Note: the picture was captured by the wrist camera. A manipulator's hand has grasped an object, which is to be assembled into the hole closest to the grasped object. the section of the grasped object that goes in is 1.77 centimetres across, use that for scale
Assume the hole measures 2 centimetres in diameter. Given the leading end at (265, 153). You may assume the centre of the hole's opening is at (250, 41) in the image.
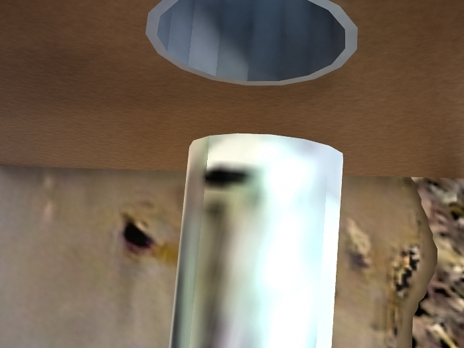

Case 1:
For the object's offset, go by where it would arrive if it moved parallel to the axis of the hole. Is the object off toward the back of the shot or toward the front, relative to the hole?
Toward the back
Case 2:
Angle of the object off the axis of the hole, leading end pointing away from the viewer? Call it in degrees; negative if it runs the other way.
-5
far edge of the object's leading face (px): (263, 168)
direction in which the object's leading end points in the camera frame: [0.09, -0.98, 0.15]
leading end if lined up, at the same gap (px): (243, 127)
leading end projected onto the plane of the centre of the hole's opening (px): (271, 75)
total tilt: 5°
